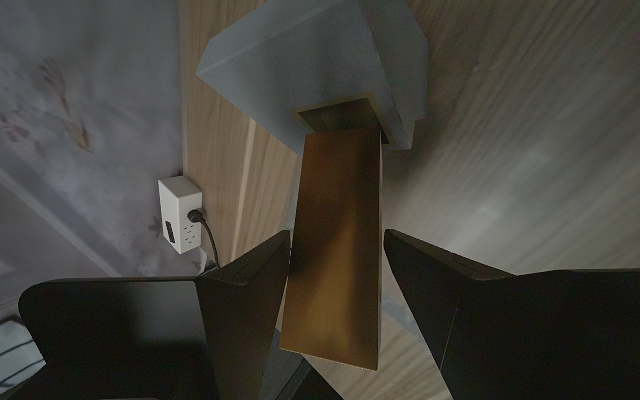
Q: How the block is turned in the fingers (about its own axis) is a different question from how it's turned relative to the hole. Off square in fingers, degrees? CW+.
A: -19.3°
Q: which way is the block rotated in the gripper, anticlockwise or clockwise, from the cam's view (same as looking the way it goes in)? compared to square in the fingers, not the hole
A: anticlockwise
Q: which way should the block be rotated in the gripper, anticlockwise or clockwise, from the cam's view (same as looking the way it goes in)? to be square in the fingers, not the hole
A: clockwise
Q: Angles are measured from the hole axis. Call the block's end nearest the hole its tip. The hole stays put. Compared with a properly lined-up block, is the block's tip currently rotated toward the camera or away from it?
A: The tip is rotated 3.3° away from the camera.
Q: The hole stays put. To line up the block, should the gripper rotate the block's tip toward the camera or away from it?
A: Rotate the tip 3.3° toward the camera.
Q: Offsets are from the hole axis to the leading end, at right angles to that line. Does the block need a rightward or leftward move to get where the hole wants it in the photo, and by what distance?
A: Leftward, 4 mm
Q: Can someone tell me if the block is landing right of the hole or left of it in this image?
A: It's landing right of it.
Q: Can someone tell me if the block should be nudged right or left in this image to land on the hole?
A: It should be nudged left.
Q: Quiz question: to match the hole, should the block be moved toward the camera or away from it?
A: Toward it
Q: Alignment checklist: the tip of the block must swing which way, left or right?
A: right
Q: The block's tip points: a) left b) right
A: a
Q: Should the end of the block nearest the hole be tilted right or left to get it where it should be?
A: right
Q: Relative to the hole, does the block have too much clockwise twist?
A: Yes.
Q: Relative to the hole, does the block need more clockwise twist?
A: No.
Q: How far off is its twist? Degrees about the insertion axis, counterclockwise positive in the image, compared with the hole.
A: -14.1
